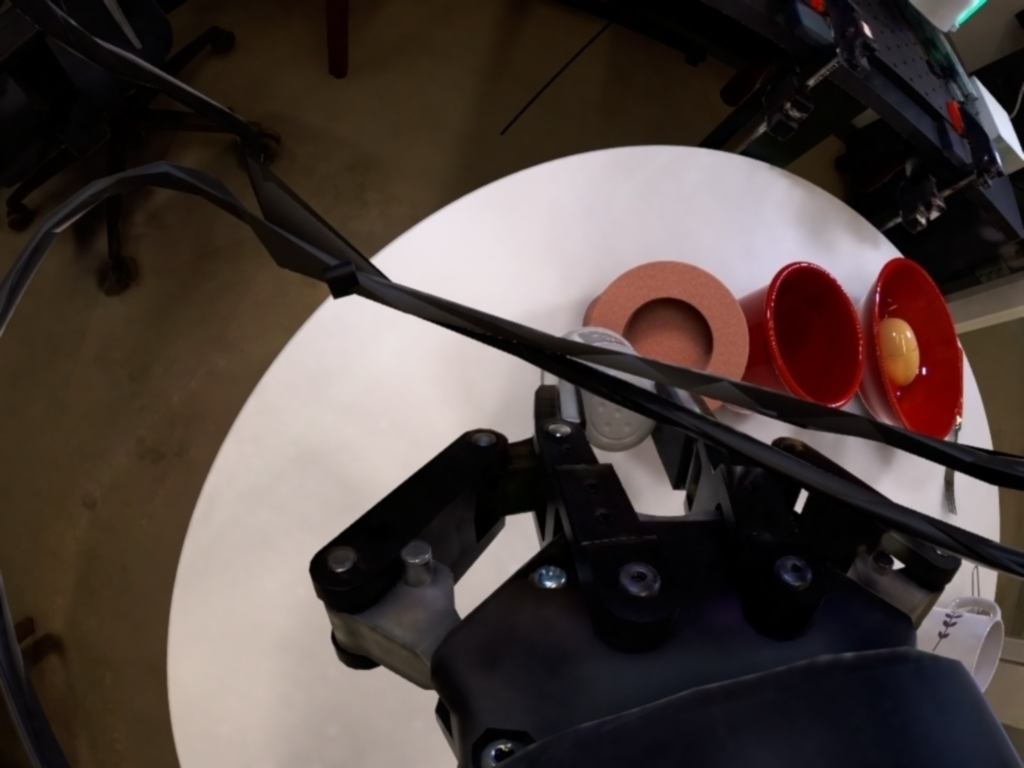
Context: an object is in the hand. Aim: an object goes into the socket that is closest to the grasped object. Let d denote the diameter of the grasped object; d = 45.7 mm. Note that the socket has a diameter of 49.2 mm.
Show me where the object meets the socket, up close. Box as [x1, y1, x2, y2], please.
[430, 190, 760, 520]
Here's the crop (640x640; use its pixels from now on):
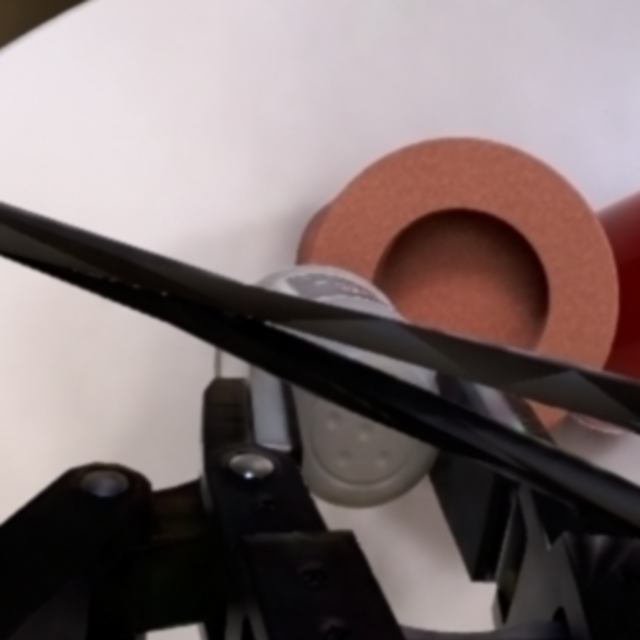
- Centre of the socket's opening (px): (459, 299)
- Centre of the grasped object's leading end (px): (311, 362)
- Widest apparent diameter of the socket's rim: 181 px
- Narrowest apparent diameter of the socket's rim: 176 px
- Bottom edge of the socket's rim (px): (454, 387)
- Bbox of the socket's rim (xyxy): [371, 208, 549, 387]
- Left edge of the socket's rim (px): (371, 292)
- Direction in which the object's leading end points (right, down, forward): [0.03, -0.17, 0.99]
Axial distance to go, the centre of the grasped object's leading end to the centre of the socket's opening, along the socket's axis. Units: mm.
Can't tell exactly from nearly end-on: about 30 to 57 mm. A look from the side would settle it.
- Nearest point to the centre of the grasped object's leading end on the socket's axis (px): (444, 328)
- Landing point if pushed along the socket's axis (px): (348, 328)
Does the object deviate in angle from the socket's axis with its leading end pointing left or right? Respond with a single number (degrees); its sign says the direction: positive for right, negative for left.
-20
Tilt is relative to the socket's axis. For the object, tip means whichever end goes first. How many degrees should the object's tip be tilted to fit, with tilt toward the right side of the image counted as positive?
20°
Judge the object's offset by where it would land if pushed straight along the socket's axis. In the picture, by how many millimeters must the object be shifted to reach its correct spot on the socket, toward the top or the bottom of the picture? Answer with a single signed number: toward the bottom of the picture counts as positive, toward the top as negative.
-10.4 mm
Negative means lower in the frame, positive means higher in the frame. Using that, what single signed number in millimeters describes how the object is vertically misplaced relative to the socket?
-10.4 mm
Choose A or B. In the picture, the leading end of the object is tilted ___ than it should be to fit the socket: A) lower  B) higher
A
